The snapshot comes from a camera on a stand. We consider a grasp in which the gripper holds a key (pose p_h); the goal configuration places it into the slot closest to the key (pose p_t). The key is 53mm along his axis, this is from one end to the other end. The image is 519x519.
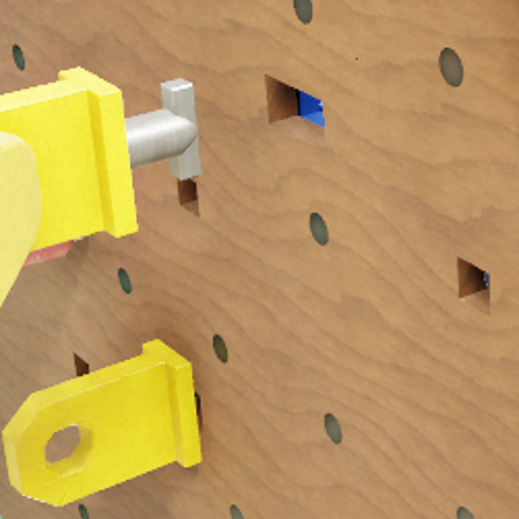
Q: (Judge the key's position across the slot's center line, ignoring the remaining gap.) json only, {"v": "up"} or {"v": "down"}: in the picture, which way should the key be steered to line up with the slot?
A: {"v": "down"}
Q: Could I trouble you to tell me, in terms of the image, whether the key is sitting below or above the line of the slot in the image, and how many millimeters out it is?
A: Above, 2.3 mm
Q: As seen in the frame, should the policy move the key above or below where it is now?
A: Below
